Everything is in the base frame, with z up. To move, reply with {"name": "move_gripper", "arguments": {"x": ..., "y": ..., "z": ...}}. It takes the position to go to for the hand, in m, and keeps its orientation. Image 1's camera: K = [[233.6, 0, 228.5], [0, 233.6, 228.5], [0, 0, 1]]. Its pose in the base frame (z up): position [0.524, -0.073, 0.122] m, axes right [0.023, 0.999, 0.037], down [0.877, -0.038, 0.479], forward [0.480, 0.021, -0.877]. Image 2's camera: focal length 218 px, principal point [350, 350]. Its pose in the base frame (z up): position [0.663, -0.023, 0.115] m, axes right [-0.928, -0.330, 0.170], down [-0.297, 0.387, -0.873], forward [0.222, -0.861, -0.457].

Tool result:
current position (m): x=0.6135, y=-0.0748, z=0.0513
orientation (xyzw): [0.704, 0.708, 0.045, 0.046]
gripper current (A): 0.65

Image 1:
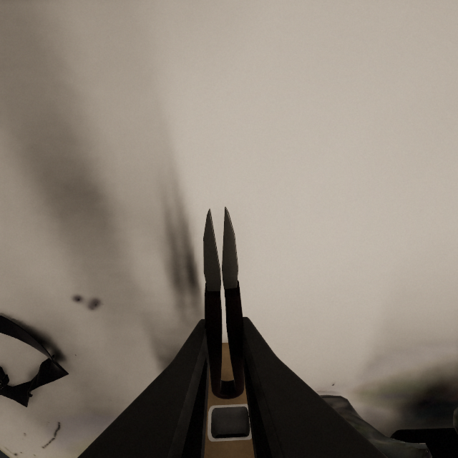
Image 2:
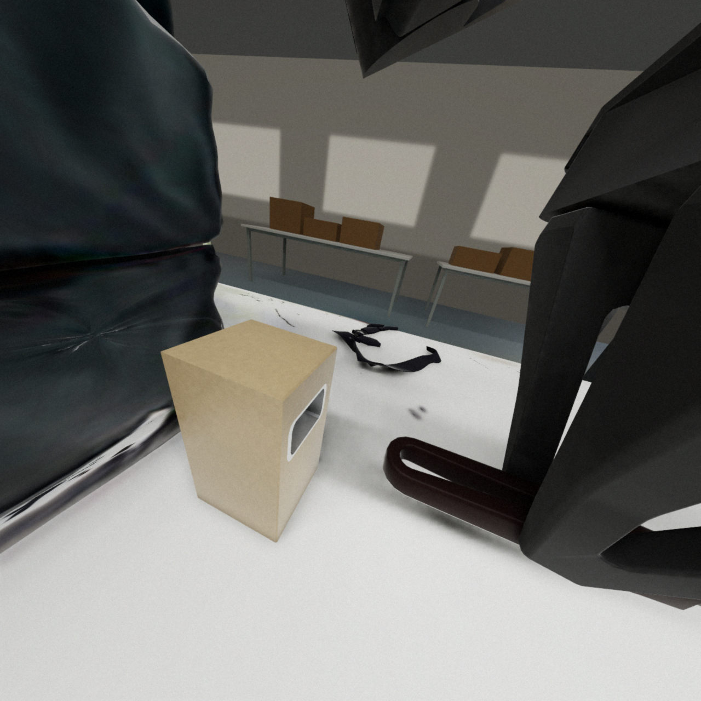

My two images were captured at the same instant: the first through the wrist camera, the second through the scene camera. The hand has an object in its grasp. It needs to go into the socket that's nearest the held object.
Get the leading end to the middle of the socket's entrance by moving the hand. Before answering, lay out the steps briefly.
Now at x=0.6135, y=-0.0748, z=0.0513
Move by x=0.0277, y=0.0003, z=0.0019
x: 0.6135 + 0.0277 = 0.6412
y: -0.0748 + 0.0003 = -0.0745
z: 0.0513 + 0.0019 = 0.0532
=> {"name": "move_gripper", "arguments": {"x": 0.6412, "y": -0.0745, "z": 0.0532}}
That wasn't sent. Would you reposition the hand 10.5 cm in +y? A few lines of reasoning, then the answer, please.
Now at x=0.6135, y=-0.0748, z=0.0513
Move by x=0.0000, y=0.1050, z=0.0000
x: 0.6135 + 0.0000 = 0.6135
y: -0.0748 + 0.1050 = 0.0302
z: 0.0513 + 0.0000 = 0.0513
=> {"name": "move_gripper", "arguments": {"x": 0.6135, "y": 0.0302, "z": 0.0513}}
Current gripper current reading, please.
0.65 A
